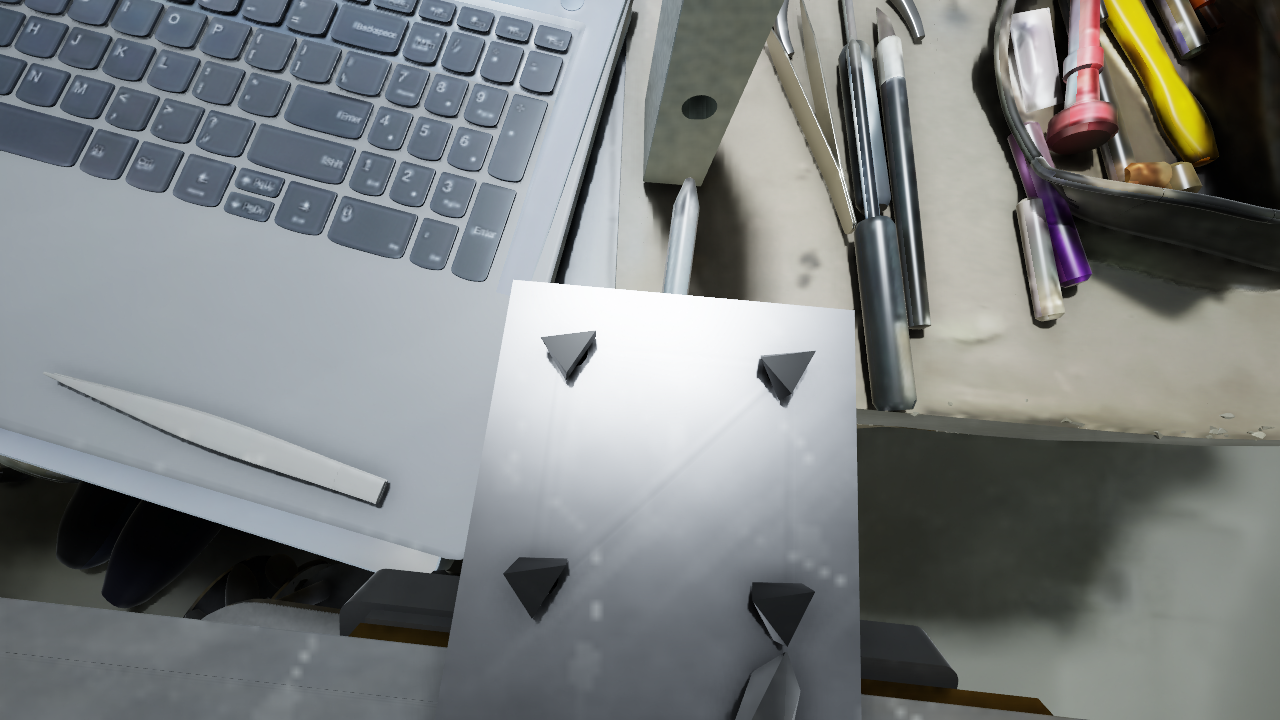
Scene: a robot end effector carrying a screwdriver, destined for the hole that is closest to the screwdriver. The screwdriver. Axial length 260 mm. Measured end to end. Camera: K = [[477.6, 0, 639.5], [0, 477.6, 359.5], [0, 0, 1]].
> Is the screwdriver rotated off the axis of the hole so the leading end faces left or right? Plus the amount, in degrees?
Right, 7°

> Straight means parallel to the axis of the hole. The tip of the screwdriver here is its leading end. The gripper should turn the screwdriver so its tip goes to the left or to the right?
So the tip goes to the left.

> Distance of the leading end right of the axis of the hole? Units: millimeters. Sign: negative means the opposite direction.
-3

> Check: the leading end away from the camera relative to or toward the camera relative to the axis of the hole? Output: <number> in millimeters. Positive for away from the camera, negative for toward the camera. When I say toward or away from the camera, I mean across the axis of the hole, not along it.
0

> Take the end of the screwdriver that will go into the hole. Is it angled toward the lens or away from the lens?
Toward the lens

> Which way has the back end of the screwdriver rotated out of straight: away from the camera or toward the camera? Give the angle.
Away from the camera, 6°

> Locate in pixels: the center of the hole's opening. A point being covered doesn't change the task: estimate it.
(699, 108)

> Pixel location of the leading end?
(690, 177)

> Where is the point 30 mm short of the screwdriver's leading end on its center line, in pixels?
(677, 275)

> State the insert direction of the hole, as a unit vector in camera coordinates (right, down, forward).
[0.02, -0.98, 0.17]

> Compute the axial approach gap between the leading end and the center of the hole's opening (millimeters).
23 mm

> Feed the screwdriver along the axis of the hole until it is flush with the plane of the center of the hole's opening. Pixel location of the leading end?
(690, 107)

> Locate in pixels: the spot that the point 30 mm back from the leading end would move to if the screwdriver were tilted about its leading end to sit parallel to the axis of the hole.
(690, 273)
